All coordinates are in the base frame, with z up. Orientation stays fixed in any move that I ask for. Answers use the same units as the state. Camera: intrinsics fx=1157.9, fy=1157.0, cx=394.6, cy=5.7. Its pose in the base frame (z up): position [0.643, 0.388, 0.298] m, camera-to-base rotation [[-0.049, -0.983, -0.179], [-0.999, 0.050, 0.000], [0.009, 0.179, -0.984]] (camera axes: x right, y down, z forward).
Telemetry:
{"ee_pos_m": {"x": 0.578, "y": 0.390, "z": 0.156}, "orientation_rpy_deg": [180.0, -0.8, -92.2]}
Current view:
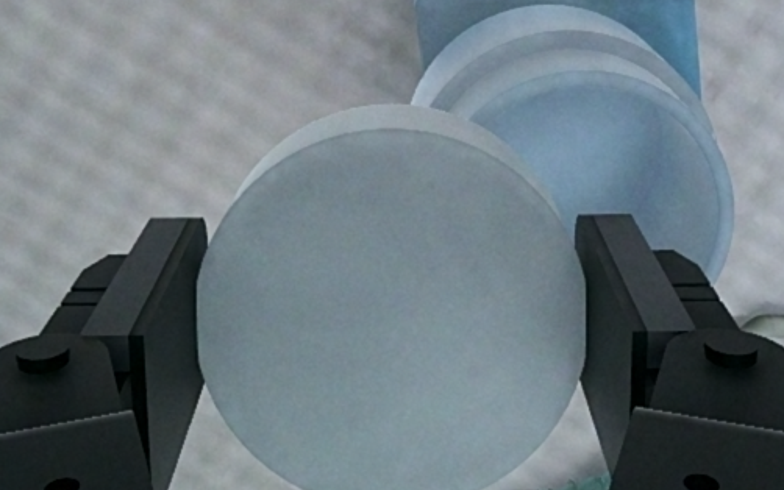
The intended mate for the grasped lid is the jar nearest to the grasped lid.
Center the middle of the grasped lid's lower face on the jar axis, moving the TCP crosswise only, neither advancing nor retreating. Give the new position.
{"x": 0.583, "y": 0.362, "z": 0.156}
